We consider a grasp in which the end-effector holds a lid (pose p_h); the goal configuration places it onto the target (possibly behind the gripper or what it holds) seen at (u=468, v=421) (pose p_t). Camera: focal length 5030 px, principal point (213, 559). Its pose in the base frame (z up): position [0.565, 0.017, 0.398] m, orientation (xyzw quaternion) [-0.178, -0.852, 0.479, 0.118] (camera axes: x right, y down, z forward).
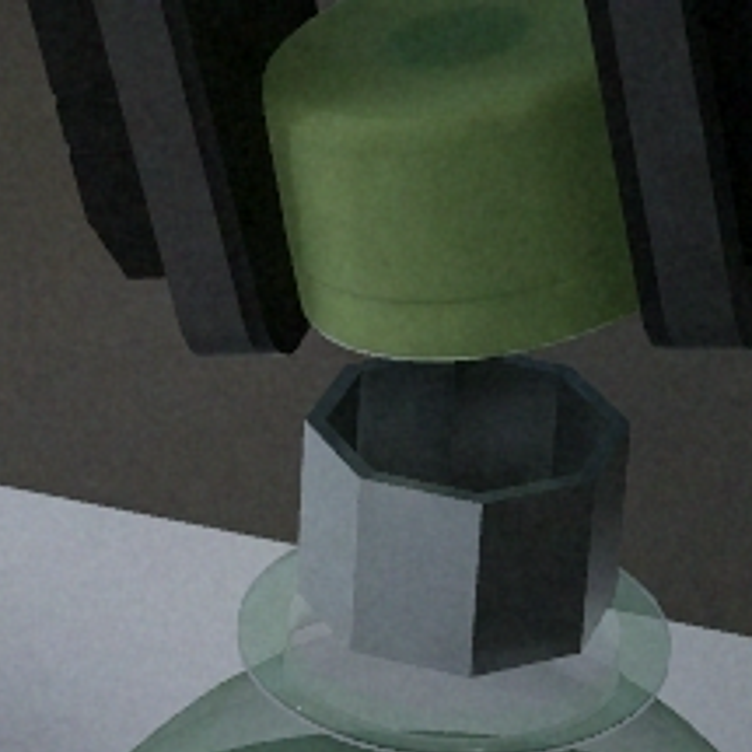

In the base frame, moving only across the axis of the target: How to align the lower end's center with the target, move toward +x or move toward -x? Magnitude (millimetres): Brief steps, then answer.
Move to the right ≈ -1.5 mm, along [-0.87, 0.48, 0.00]
Move further from the camera ≈ 0.6 mm, along [-0.48, -0.87, 0.00]
x: -1.5 × -0.87 + 0.6 × -0.48 = 1.0 mm
=> +x, 1.0 mm

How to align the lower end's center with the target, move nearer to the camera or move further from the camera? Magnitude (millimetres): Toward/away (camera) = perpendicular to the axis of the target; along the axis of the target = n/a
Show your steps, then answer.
Lower end at (499, 264), target at (468, 421)
Gap along the axis ≈ 13.4 mm
Pushed straight on, it lands at (488, 426)
Its miss has a component of 4.2 px nearer to the camera
Scale that way ≈ 6.65 px/mm
Offset = 4.2 / 6.65 = 0.6 mm
=> Further, 0.6 mm

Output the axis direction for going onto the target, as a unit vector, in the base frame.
[0.00, 0.00, -1.00]

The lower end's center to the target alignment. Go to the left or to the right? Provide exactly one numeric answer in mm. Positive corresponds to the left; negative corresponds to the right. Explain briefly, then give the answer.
Lower end at (499, 264), target at (468, 421)
Gap along the axis ≈ 13.4 mm
Pushed straight on, it lands at (488, 426)
Its miss has a component of 20.6 px to the right
Scale that way ≈ 13.64 px/mm
Offset = 20.6 / 13.64 = 1.5 mm
=> 1.5

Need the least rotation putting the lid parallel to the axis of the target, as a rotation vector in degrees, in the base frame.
[-7, -11, 0]

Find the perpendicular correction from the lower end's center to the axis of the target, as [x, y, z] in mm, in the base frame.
[1.0, -1.3, 0.0]

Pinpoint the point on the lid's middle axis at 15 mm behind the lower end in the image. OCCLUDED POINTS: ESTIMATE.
(463, 75)

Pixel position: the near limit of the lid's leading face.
(492, 357)

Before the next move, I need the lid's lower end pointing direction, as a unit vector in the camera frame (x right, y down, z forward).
[0.20, 0.86, 0.47]
